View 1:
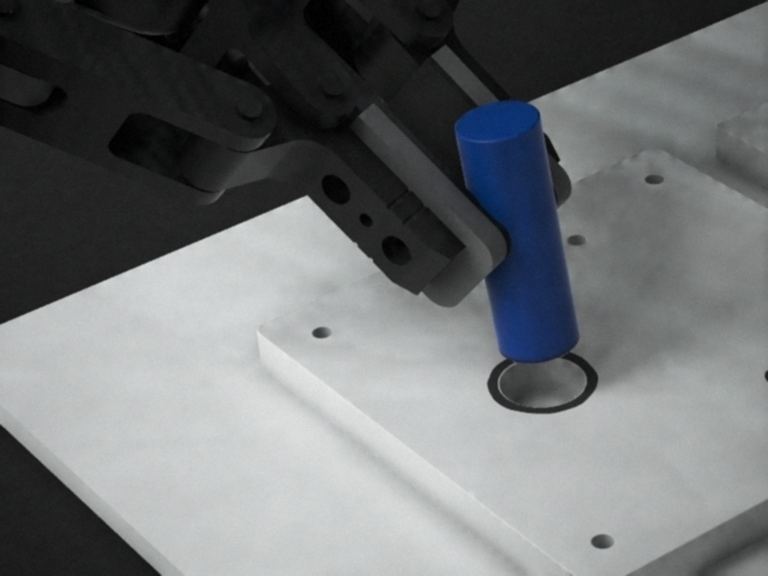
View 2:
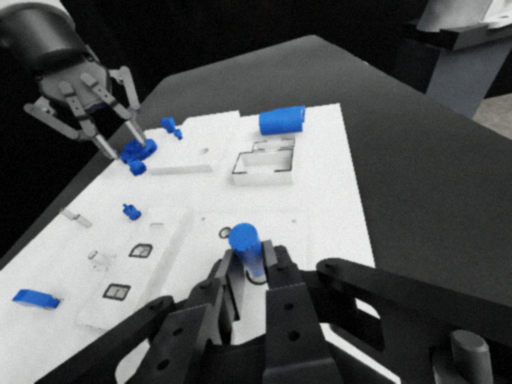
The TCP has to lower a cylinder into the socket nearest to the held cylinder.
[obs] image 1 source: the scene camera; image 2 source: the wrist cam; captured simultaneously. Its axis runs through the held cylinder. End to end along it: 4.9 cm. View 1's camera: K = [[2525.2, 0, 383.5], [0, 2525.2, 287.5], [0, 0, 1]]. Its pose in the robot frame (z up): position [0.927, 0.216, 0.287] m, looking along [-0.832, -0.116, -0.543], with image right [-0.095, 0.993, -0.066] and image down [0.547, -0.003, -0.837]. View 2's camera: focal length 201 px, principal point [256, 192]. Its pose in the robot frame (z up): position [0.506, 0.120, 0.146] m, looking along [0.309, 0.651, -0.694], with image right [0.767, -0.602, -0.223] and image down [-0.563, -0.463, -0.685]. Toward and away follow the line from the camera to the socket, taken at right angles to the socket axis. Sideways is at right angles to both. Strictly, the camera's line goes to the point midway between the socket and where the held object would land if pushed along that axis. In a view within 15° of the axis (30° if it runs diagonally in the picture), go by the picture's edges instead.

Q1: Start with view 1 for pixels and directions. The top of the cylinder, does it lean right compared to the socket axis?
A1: No
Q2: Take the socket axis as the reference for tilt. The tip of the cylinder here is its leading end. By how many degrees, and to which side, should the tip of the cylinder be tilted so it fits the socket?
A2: 7° to the left
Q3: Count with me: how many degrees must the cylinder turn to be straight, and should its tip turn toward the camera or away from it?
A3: 2 degrees, away from the camera.
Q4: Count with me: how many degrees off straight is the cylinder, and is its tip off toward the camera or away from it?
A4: 2 degrees, toward the camera.
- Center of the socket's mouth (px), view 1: [542, 381]
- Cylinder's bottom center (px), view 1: [539, 342]
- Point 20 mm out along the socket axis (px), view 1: [538, 296]
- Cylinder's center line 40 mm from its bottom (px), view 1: [505, 163]
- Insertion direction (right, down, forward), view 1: [0.07, 0.84, 0.54]
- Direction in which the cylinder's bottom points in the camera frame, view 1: [0.19, 0.85, 0.50]
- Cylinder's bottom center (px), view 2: [257, 265]
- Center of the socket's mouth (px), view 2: [260, 270]
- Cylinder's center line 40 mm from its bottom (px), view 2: [246, 242]
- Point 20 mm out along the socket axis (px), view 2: [253, 258]
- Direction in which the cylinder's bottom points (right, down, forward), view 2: [0.17, 0.60, 0.78]
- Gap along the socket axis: 9.3 mm
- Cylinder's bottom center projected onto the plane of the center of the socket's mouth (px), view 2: [260, 270]
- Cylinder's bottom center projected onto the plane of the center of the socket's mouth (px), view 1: [540, 381]
